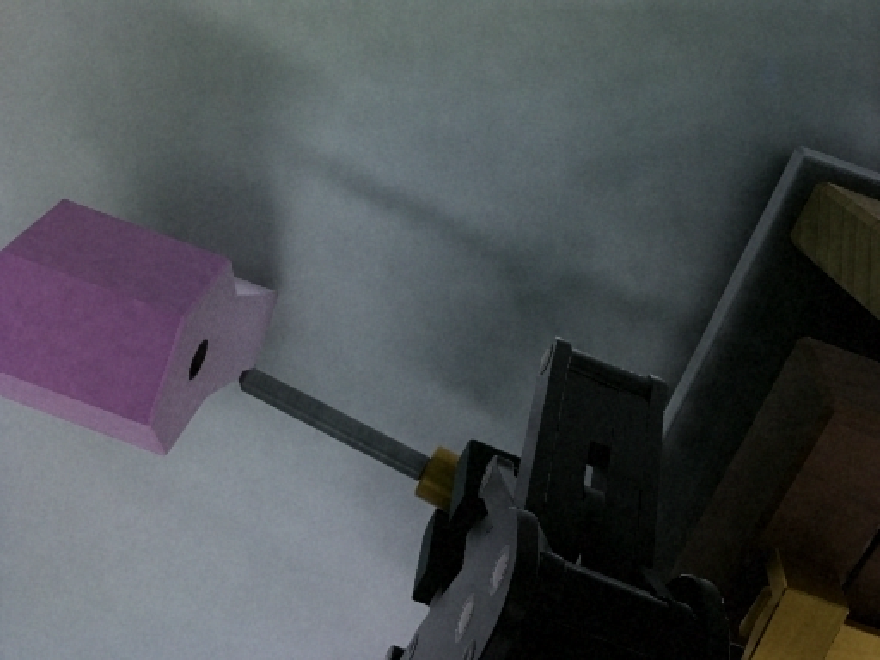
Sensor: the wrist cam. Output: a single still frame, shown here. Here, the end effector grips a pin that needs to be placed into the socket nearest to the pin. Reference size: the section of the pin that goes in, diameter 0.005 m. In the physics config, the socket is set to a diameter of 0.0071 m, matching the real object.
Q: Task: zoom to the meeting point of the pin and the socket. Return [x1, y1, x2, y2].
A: [130, 270, 390, 530]
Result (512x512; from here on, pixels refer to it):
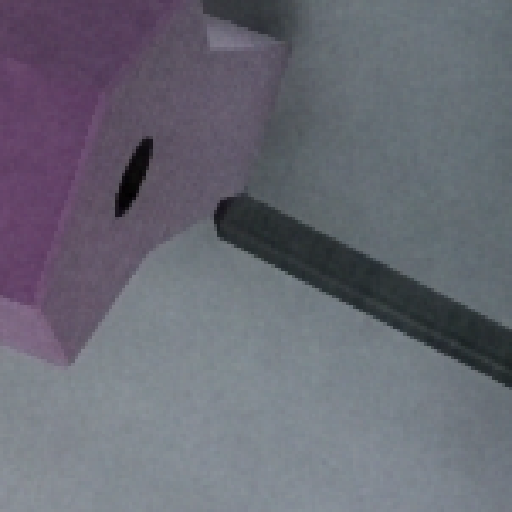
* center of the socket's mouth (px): [133, 177]
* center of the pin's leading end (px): [218, 208]
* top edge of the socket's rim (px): [147, 142]
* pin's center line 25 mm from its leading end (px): [449, 327]
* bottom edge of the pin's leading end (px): [206, 231]
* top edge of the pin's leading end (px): [230, 185]
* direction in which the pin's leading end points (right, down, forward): [-0.89, -0.45, 0.06]
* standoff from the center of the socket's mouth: 8.3 mm
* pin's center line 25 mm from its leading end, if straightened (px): [463, 297]
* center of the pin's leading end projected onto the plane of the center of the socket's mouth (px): [138, 178]
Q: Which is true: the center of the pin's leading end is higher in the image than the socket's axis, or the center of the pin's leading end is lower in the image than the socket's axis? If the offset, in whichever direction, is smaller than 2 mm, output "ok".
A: ok
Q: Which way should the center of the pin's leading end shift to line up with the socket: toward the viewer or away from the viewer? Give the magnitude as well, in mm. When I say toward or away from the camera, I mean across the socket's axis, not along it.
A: toward, 1.8 mm
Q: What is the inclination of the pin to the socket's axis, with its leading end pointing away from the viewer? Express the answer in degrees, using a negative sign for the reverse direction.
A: 2
